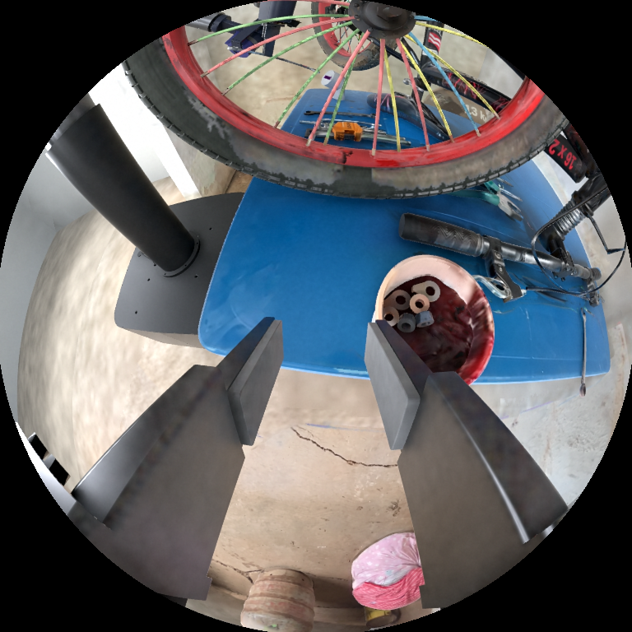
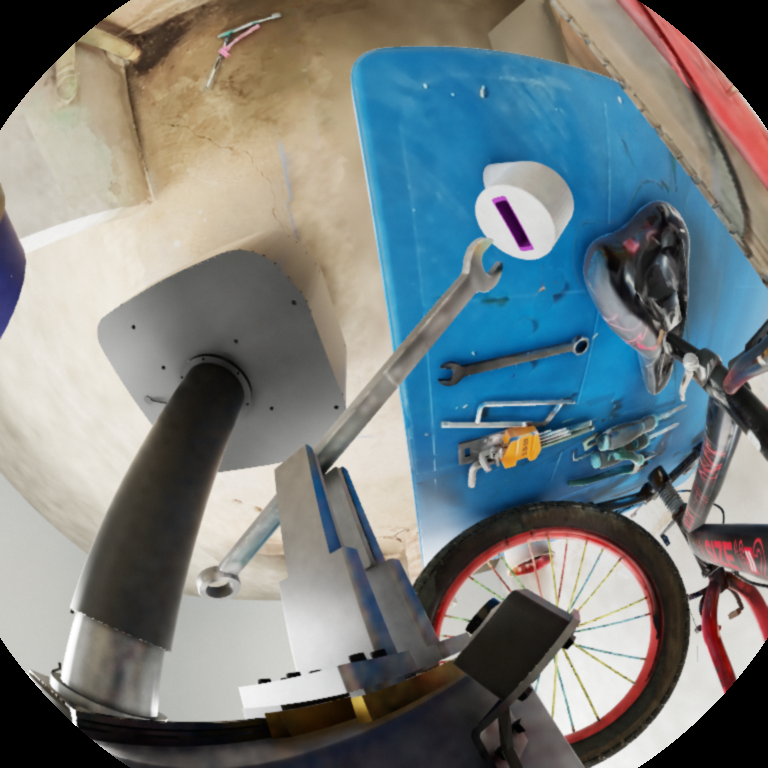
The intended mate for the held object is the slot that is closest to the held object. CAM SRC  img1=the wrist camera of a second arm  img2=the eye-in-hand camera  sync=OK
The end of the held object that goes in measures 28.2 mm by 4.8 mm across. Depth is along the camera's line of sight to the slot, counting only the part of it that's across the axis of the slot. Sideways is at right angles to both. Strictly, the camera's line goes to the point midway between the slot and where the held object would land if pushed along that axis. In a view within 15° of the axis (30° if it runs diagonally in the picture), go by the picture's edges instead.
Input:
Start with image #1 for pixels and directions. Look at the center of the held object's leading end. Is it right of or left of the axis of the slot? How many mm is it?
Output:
right, 4 mm
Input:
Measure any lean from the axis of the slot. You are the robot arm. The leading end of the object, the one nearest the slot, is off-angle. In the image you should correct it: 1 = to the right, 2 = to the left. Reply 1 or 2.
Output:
2
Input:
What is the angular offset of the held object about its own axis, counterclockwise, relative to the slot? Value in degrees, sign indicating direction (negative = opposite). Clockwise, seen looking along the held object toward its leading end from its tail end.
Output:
-12.0
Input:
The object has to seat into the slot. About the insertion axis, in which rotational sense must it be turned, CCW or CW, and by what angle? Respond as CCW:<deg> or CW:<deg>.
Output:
CCW:12.0
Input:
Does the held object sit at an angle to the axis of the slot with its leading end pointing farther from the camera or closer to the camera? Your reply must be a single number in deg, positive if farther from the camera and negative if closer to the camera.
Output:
+1.3
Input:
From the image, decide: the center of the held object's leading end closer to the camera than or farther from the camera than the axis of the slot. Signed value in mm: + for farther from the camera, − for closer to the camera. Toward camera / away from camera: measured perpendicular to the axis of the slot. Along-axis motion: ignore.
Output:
0
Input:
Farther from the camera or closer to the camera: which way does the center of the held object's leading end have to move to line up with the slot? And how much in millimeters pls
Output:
0 mm
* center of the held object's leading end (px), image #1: (318, 72)
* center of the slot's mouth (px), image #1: (327, 77)
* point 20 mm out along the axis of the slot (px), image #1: (321, 74)
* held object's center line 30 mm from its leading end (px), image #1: (308, 68)
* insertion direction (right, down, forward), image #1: [0.80, -0.16, 0.58]
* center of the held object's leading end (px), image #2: (495, 251)
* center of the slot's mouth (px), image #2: (513, 224)
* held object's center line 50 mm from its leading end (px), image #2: (441, 315)
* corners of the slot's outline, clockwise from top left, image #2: (494, 203), (506, 199), (531, 246), (519, 247)
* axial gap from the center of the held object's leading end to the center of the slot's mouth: 30 mm
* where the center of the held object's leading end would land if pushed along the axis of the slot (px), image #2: (518, 223)
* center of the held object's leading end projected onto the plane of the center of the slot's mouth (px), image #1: (328, 76)
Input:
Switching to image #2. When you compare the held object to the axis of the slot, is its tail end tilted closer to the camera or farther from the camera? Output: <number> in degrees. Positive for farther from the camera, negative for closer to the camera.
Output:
+3.4
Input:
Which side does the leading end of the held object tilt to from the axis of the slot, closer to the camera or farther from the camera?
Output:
closer
